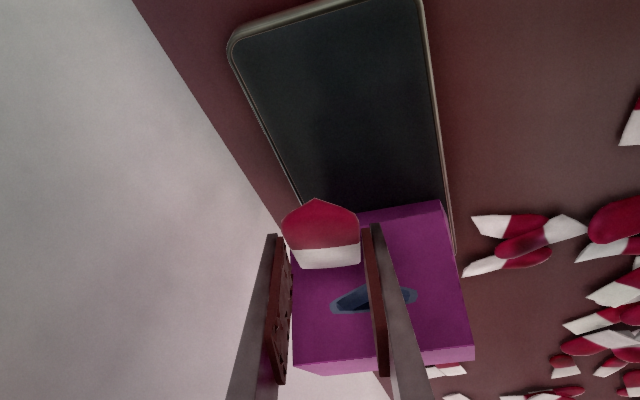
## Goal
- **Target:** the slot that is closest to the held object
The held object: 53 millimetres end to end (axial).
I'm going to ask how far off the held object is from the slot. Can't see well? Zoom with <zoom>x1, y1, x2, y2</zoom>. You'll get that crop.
<zoom>220, 140, 470, 390</zoom>
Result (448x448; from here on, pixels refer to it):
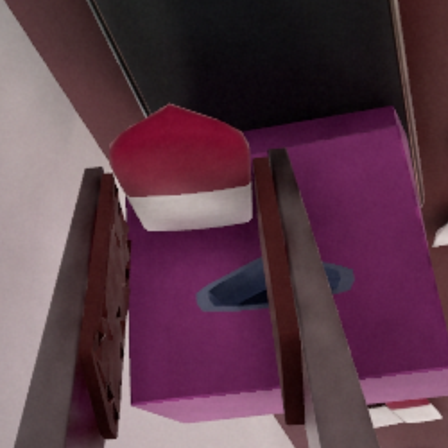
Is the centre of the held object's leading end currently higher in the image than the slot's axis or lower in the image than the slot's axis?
higher
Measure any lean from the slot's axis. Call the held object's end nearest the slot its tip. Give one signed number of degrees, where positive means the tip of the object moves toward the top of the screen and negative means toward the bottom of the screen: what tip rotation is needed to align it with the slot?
-3
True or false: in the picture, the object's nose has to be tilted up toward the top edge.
False
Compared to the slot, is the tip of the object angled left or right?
Left.
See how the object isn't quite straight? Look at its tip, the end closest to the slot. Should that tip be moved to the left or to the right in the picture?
Right
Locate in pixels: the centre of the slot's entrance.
(271, 279)
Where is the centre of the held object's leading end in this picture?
(197, 218)
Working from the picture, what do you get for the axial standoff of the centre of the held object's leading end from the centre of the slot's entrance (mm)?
5.7
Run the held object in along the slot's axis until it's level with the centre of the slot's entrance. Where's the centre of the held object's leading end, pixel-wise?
(205, 227)
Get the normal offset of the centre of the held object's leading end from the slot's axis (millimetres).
20.0
